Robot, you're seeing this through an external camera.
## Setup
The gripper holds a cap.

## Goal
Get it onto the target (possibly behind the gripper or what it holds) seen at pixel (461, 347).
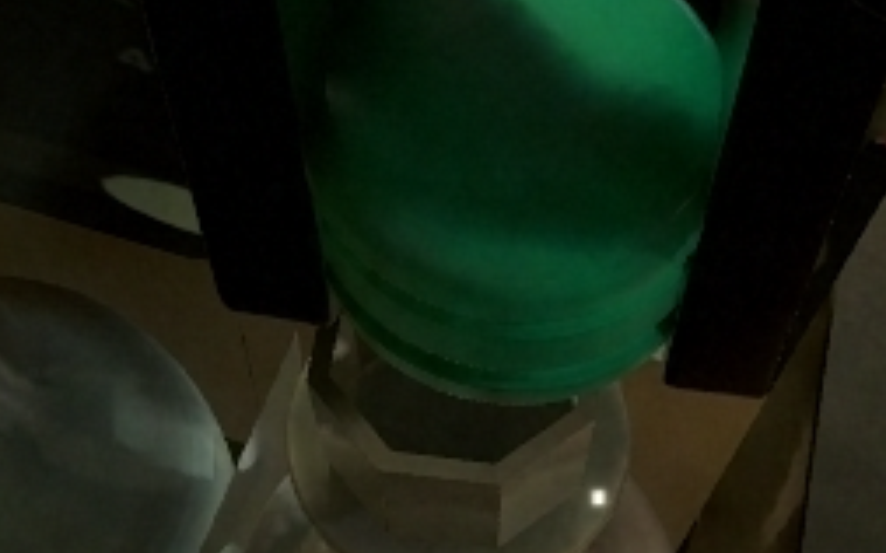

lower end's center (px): x=515, y=233
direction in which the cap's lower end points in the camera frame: [-0.18, 0.37, 0.91]
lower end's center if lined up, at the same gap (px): x=461, y=321
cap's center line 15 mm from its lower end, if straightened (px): x=523, y=101
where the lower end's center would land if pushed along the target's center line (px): x=513, y=261
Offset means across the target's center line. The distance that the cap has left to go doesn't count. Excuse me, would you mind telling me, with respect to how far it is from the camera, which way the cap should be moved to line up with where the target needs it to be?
Nearer the camera
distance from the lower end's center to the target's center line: 7.6 mm
